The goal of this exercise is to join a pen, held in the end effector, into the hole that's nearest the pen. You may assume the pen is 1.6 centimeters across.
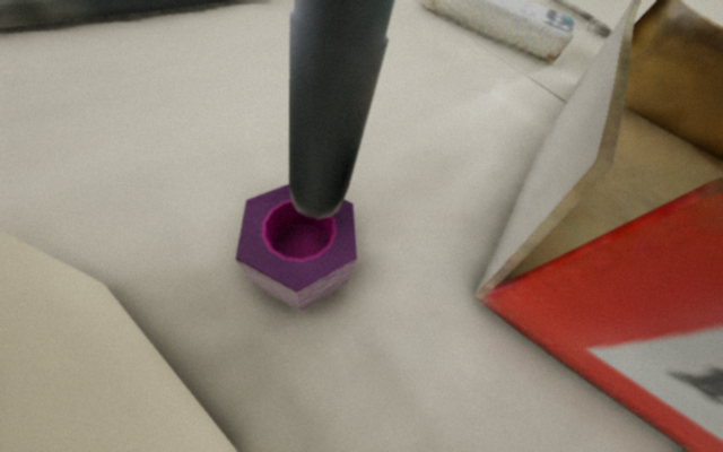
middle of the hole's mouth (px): (300, 227)
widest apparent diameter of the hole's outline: 68 px
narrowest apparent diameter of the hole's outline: 57 px
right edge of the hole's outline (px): (333, 226)
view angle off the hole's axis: 29 degrees
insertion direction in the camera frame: [-0.16, 0.50, 0.85]
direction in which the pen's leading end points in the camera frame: [-0.23, 0.58, 0.78]
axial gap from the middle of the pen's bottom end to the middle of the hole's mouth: 1.20 cm
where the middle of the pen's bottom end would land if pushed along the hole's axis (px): (316, 222)
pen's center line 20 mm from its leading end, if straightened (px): (317, 149)
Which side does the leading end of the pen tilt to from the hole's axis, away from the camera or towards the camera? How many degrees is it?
6 degrees towards
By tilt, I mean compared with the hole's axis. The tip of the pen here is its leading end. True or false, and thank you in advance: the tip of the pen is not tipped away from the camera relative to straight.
True
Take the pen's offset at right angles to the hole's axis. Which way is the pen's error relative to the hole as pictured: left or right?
Right
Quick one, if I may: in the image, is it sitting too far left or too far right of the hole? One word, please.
right
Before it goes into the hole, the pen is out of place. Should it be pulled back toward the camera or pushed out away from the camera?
Pulled back
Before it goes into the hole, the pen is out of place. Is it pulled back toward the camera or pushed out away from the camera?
Pushed out
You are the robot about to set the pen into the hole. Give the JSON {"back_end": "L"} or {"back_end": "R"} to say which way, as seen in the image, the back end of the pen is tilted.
{"back_end": "R"}
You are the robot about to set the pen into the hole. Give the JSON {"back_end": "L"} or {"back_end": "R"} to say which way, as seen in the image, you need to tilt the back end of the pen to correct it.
{"back_end": "L"}
